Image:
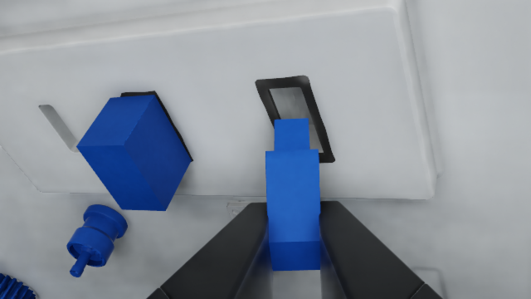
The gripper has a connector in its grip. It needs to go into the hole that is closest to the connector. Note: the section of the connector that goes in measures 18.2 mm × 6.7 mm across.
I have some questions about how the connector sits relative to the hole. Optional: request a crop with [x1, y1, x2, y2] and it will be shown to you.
[160, 9, 450, 299]
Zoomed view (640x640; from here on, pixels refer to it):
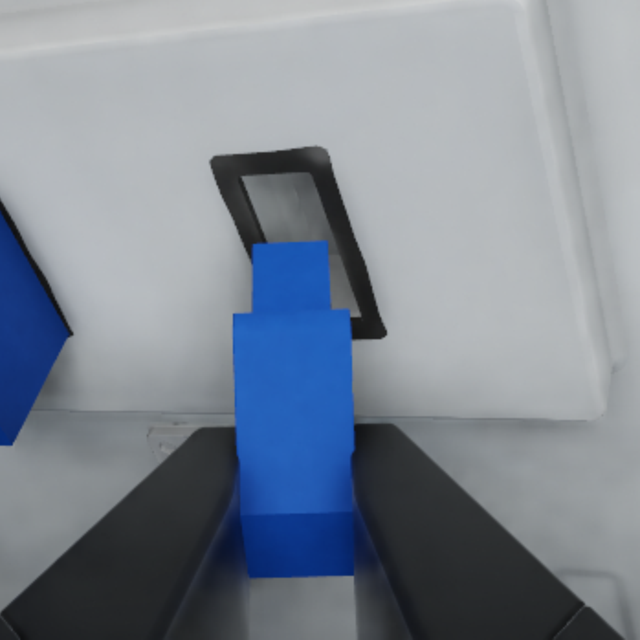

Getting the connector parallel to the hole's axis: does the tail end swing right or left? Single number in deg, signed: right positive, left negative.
-16

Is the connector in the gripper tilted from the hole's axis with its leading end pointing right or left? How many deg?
Left, 16°

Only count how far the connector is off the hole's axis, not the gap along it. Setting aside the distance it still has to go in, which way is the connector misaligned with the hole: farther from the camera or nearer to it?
Farther

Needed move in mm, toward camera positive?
2.5 mm

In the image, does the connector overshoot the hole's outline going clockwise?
Yes.

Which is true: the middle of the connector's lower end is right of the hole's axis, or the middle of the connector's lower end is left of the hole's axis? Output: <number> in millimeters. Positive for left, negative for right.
-1.2

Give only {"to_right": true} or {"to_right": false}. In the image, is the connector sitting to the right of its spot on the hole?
{"to_right": true}

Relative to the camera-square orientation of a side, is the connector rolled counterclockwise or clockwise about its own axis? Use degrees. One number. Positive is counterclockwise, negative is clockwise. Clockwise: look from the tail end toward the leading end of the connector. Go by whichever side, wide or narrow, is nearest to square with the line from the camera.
+1

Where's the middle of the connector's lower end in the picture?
[294, 310]

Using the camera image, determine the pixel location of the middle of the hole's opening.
[302, 252]

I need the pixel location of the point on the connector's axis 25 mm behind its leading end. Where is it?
[299, 538]

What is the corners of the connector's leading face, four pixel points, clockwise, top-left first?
[252, 243], [327, 240], [331, 371], [263, 373]

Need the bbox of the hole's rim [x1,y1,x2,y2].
[235, 170, 364, 323]

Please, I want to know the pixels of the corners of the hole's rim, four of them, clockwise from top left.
[235, 175], [311, 170], [364, 323], [294, 323]

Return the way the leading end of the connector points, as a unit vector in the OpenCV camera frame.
[0.01, -0.74, 0.67]

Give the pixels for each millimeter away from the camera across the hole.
7.2

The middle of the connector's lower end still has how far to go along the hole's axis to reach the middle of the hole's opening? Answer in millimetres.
5.2 mm

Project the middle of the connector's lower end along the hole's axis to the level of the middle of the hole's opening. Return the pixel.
[307, 272]
